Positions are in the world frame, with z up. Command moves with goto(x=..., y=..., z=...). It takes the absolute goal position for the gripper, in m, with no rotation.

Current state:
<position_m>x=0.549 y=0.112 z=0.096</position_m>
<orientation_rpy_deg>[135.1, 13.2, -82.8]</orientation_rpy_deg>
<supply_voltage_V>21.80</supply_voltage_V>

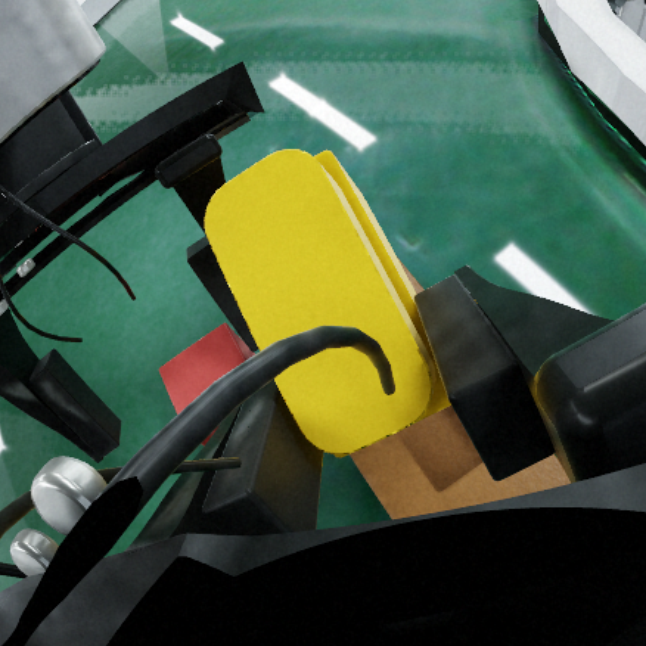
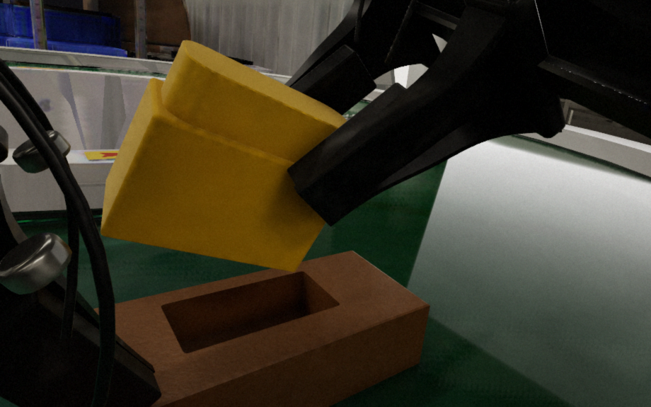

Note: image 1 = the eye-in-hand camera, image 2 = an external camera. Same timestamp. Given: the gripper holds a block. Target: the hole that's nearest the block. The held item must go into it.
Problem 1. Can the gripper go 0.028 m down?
goto(x=0.549, y=0.112, z=0.068)
